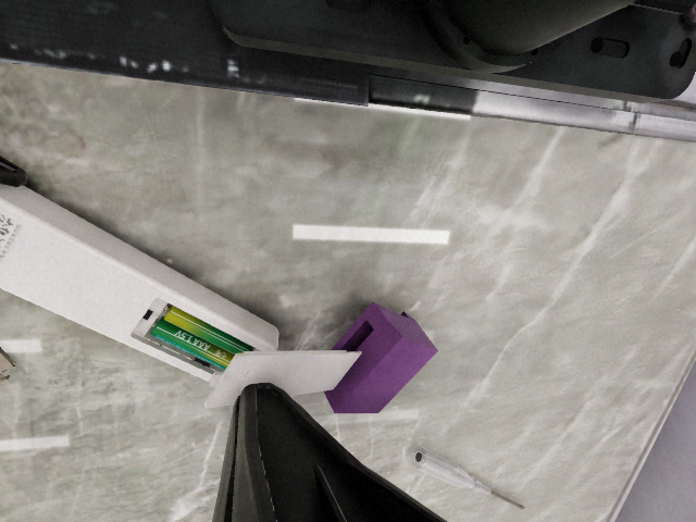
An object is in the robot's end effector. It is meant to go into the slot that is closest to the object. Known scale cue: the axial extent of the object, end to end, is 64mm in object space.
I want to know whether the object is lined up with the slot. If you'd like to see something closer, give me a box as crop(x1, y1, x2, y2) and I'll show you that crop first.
crop(180, 270, 430, 520)
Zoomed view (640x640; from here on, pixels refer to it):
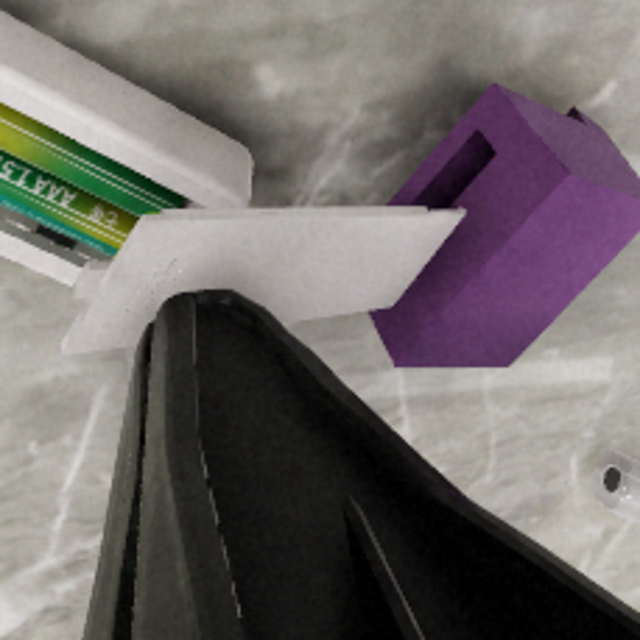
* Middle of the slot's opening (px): [439, 194]
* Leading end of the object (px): [430, 257]
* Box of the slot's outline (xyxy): [385, 127, 497, 260]
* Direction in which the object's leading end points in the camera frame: [0.65, 0.21, 0.73]
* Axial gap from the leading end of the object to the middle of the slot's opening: 3 mm
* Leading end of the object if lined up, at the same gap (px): [430, 191]
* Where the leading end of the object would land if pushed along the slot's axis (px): [439, 259]
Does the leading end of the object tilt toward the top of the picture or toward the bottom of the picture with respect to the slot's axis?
Up
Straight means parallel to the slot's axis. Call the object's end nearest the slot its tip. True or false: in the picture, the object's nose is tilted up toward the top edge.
True
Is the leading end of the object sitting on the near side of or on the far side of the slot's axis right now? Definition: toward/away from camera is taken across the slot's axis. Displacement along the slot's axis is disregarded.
Near side
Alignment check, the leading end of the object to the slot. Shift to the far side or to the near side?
Far side
